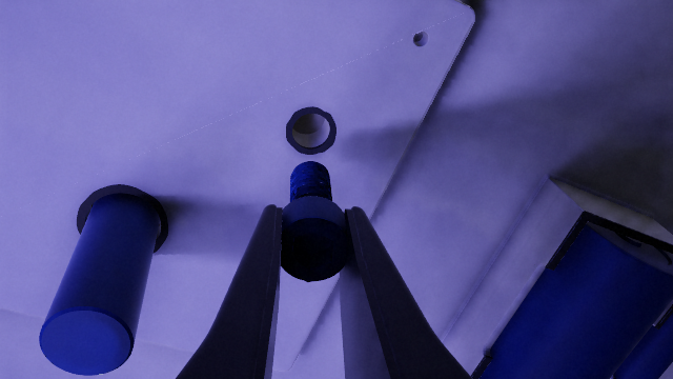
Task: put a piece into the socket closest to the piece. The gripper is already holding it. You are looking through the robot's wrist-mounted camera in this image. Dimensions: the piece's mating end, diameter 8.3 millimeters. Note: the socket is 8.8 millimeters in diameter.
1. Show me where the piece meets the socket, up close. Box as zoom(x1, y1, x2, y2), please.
zoom(190, 60, 380, 250)
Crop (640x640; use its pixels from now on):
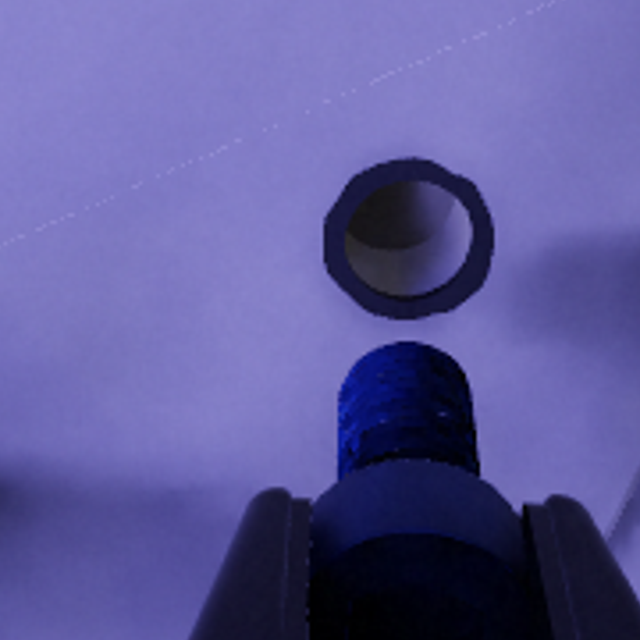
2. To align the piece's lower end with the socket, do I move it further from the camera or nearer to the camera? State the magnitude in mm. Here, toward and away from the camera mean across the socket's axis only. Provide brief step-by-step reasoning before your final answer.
Leading end at (405, 397), socket at (409, 241)
Gap along the axis ≈ 17.0 mm
Pushed straight in, it lands at (377, 289)
Its miss has a component of 36.8 px further from the camera
Scale that way ≈ 13.48 px/mm
Offset = 36.8 / 13.48 = 2.7 mm
So: nearer, 2.7 mm
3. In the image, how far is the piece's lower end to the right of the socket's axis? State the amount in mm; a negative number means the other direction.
-3.0
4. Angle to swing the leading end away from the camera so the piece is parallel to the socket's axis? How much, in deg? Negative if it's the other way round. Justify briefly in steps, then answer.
If it were straight, the piece would be seen about 27° from end-on
It's seen about 26° from end-on
Its tail end leans 27 - 26 = 1° nearer to the camera, so its leading end points further from the camera
So: -1
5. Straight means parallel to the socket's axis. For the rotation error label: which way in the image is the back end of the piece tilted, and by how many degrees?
Left, 6°
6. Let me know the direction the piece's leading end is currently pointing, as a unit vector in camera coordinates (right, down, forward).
[-0.04, -0.45, 0.89]
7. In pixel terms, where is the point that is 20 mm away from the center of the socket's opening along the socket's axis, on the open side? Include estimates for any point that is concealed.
(448, 367)
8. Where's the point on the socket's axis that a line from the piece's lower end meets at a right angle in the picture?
(441, 346)
